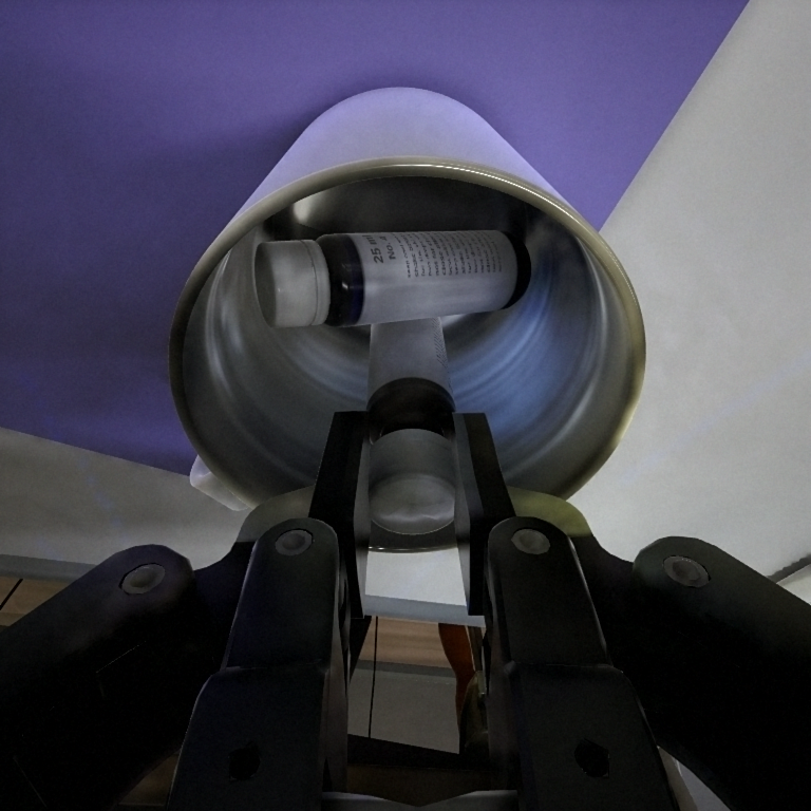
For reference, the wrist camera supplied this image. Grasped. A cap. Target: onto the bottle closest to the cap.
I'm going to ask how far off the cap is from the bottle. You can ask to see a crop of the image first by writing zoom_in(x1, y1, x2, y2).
zoom_in(310, 360, 470, 520)
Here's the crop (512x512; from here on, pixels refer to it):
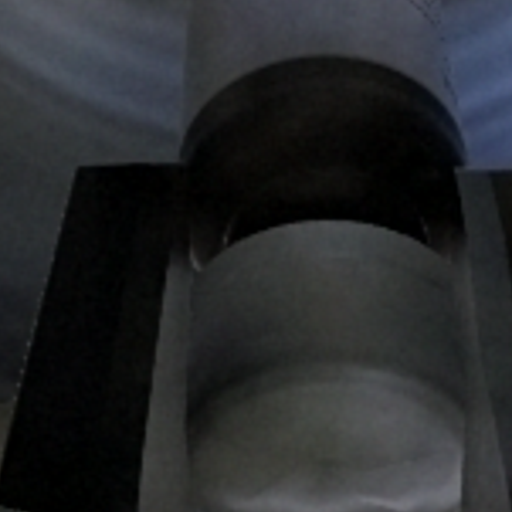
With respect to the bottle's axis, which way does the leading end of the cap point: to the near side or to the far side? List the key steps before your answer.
If it were straight, the cap would be seen about 43° from end-on
It's seen about 47° from end-on
Its back end leans 47 - 43 = 4° to the far side, so its leading end points to the near side
=> near side
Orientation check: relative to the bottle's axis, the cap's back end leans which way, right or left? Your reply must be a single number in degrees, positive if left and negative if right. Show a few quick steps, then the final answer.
Leading end at (326, 324)
10 mm back along its center line: (328, 431)
If it were straight, that would be at (331, 425)
The difference has a component of 3.3 px left
At about 14.67 px/mm, that's 3.3 / 14.67 = 0.2 mm
Its back end leans asin(0.2 / 10) = 1° that way, so its leading end points right
=> 1
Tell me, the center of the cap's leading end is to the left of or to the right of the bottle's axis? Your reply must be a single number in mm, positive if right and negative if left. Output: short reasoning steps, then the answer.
Leading end at (326, 324), bottle at (328, 289)
Gap along the axis ≈ 5.5 mm
Pushed straight on, it lands at (324, 274)
Its miss has a component of 3.1 px left
Scale that way ≈ 13.16 px/mm
Offset = 3.1 / 13.16 = 0.2 mm
=> -0.2
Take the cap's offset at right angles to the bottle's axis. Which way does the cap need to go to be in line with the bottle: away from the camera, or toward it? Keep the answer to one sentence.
It needs to go away from the camera.
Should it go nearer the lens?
No
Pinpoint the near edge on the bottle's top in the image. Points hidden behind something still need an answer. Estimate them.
(324, 207)
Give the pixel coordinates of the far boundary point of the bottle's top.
(332, 364)
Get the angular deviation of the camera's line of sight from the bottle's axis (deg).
42
